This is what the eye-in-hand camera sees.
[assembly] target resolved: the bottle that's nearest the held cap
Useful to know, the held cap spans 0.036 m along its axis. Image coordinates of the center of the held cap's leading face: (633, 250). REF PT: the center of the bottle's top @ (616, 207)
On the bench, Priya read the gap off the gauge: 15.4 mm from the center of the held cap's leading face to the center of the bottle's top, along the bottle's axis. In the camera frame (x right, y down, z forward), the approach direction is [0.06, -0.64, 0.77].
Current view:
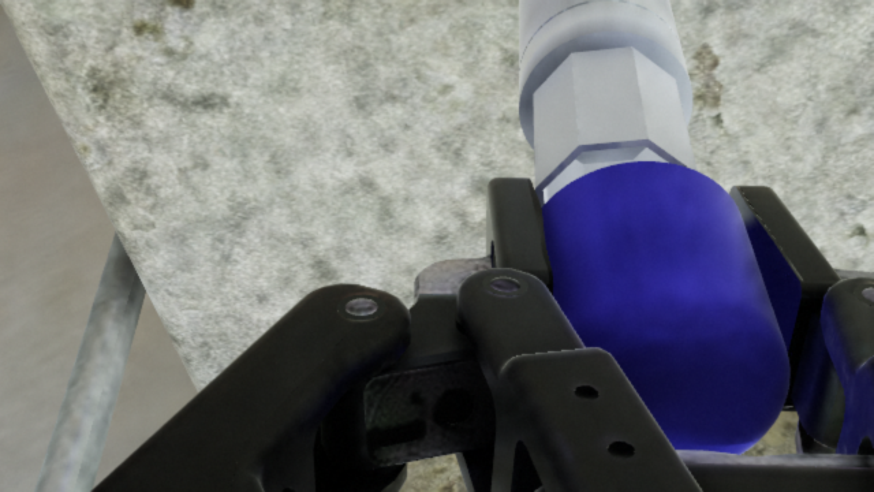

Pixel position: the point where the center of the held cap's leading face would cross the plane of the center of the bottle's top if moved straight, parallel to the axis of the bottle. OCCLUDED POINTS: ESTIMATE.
(625, 195)
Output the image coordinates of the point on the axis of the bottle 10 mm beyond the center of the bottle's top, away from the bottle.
(620, 243)
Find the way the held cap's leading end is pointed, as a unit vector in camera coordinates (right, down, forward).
[0.02, -0.64, 0.77]
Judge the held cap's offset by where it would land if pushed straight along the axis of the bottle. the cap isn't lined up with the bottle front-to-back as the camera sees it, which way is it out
forward, toward the camera
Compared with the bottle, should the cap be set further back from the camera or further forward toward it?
Further back
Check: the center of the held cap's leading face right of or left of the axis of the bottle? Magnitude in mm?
Right, 2 mm
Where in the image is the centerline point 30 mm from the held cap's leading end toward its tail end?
(661, 386)
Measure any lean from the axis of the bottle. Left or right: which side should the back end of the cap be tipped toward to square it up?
Left
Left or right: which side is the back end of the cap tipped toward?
Right
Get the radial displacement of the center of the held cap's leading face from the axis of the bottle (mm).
3 mm
